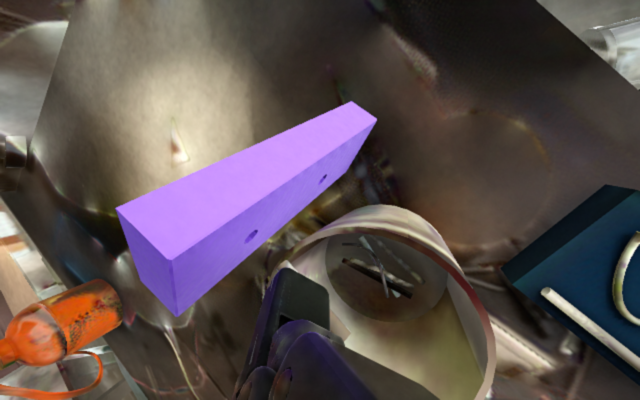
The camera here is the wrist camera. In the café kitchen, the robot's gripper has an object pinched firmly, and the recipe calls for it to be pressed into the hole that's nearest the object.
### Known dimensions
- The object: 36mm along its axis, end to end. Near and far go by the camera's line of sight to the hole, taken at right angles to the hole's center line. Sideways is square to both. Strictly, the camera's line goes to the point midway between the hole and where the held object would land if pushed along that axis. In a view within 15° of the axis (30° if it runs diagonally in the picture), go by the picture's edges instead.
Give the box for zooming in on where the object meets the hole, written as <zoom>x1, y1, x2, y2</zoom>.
<zoom>220, 220, 320, 320</zoom>
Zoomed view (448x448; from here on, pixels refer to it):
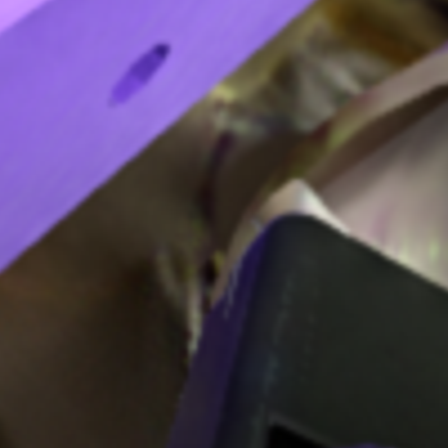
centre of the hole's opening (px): (139, 74)
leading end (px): (276, 200)
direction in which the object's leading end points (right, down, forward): [-0.69, -0.67, 0.29]
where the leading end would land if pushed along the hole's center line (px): (141, 80)
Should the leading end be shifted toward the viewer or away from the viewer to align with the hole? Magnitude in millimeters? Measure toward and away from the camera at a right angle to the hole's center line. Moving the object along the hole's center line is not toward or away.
1.8 mm toward
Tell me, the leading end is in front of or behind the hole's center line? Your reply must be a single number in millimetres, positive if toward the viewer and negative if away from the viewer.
-1.8
